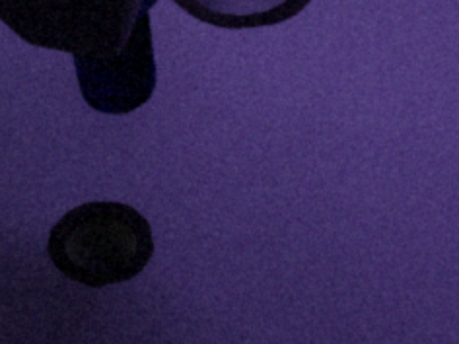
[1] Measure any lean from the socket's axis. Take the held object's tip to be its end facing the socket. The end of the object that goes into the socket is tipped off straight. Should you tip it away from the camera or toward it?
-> toward
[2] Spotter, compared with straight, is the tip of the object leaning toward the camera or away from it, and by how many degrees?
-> Away from the camera, 9°
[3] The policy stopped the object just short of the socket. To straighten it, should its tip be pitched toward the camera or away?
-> Its tip should be pitched toward the camera.
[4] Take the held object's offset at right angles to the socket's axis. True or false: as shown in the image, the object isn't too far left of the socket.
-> True
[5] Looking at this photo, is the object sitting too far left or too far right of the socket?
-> It's sitting too far right.
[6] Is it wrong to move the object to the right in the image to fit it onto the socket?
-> Yes
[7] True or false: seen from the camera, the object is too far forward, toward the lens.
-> False
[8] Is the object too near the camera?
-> No
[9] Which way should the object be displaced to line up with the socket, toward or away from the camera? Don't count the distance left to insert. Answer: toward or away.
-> toward
